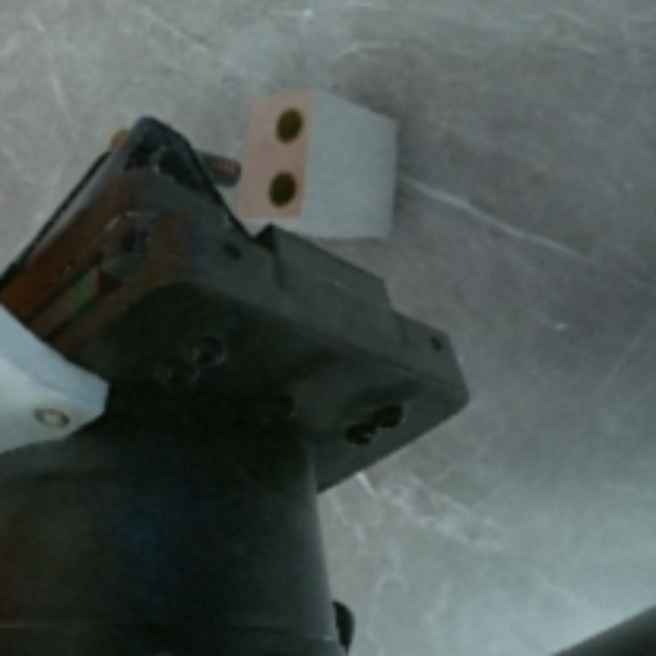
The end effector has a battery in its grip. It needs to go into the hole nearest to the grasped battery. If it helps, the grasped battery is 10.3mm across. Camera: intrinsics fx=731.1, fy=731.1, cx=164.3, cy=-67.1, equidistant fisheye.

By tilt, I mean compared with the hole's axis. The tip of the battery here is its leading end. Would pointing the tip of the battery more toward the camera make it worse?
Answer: No

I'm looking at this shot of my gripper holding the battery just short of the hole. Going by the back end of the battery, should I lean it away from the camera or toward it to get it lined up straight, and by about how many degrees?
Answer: Away from the camera, 4°

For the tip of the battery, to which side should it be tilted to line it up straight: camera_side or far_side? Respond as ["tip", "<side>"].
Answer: ["tip", "camera_side"]

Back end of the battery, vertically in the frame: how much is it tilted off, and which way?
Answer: 2°, down

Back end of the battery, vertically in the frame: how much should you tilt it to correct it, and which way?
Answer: 2°, up

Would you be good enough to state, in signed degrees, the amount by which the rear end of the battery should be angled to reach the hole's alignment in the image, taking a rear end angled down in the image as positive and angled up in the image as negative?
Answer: -2°
